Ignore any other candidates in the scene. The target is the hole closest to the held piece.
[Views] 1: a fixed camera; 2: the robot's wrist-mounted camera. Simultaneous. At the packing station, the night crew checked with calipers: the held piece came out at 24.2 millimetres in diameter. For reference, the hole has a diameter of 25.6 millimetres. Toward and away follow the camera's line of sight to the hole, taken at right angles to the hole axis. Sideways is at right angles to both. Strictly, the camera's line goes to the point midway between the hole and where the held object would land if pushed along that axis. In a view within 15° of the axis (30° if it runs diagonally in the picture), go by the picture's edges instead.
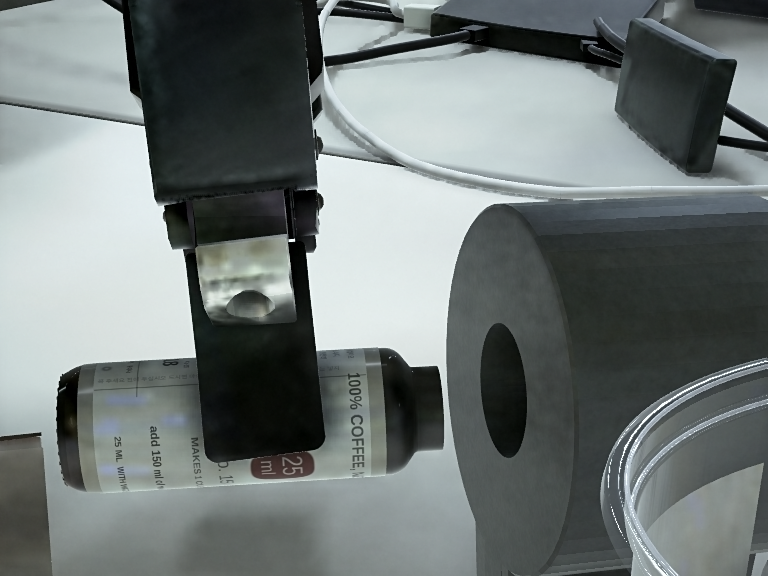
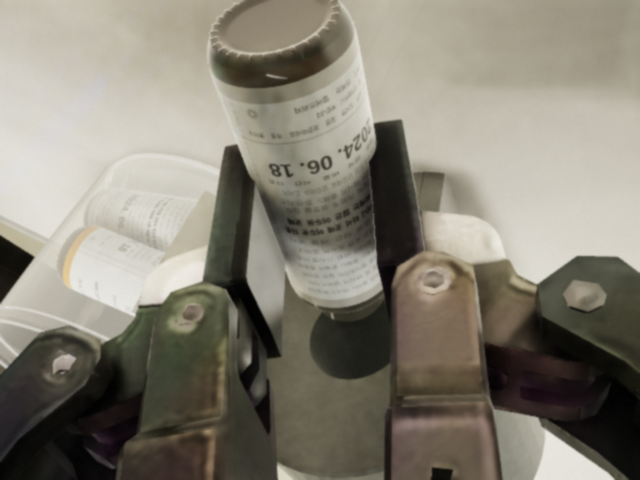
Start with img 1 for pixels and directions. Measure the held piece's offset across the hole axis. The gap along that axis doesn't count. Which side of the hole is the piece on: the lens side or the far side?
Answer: the far side
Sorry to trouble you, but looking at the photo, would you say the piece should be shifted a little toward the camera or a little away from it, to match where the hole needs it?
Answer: toward
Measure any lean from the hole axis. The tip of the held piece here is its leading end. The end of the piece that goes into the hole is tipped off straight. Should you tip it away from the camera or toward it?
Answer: away
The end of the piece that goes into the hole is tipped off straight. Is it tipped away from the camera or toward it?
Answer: toward
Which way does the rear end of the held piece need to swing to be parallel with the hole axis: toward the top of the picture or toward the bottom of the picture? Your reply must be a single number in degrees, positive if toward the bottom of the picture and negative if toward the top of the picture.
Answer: 1.1
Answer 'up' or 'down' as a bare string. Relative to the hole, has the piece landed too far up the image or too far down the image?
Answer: down
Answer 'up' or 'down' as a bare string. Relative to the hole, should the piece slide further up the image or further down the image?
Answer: up
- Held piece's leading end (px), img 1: (439, 407)
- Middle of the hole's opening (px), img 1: (502, 390)
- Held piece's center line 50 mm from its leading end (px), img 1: (173, 423)
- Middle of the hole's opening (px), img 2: (358, 331)
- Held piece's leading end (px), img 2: (350, 292)
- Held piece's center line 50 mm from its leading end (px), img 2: (302, 122)
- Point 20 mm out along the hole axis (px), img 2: (326, 283)
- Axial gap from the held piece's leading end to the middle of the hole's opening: 11.9 mm
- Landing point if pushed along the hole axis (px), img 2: (368, 321)
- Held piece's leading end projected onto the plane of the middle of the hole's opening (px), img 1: (498, 403)
